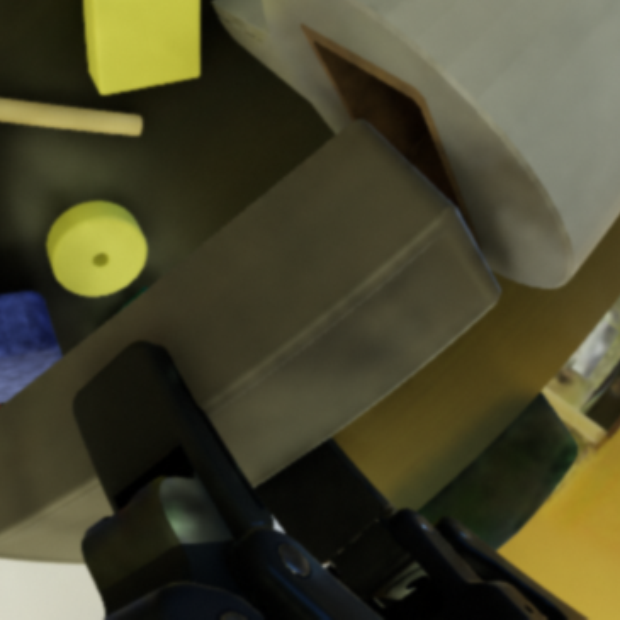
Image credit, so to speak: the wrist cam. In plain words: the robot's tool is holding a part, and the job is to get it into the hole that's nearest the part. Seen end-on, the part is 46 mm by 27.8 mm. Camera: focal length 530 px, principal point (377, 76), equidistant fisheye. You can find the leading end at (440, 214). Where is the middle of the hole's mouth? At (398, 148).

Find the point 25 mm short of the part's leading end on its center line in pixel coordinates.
(342, 297)
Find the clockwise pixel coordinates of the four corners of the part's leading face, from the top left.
(359, 111), (458, 206), (506, 296), (430, 220)
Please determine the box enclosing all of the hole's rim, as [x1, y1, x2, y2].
[311, 39, 473, 239]
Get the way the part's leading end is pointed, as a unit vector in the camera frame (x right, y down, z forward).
[0.76, -0.62, 0.18]
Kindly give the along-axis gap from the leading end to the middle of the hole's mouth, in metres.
0.0036
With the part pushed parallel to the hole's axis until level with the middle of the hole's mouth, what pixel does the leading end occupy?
(453, 202)
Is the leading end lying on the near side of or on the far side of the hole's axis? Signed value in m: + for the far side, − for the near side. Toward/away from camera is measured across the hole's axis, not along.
0.0002
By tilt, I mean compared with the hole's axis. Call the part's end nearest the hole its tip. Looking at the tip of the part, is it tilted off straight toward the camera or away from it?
Toward
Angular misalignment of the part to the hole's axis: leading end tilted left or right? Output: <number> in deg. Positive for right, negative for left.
4
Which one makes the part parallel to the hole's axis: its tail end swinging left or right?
right
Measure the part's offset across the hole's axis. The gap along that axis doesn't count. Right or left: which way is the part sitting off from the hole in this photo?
right
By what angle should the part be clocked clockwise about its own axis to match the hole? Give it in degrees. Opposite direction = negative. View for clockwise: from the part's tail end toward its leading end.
0
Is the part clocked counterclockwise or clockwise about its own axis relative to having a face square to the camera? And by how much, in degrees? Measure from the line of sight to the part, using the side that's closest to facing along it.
30 deg counterclockwise
